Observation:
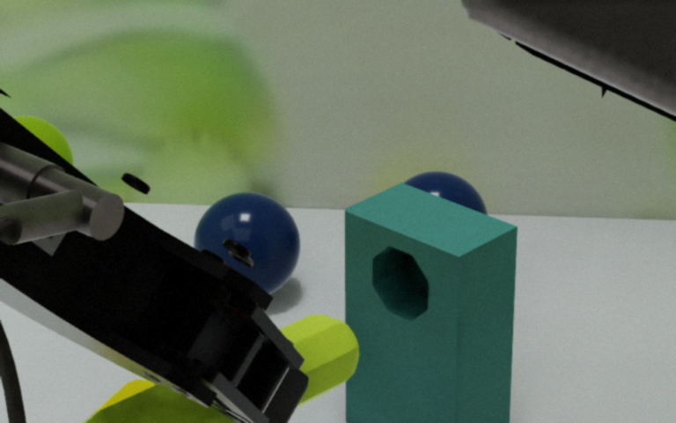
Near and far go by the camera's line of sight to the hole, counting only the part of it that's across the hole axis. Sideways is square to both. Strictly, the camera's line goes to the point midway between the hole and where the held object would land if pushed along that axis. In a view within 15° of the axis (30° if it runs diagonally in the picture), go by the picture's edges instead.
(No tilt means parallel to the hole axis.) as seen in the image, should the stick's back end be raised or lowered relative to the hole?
it should be lowered.
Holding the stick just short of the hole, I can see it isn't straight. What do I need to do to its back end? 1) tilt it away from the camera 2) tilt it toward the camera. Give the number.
1
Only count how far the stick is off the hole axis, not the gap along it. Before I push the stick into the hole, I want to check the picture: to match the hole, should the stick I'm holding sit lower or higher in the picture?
higher
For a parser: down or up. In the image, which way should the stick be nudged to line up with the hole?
up
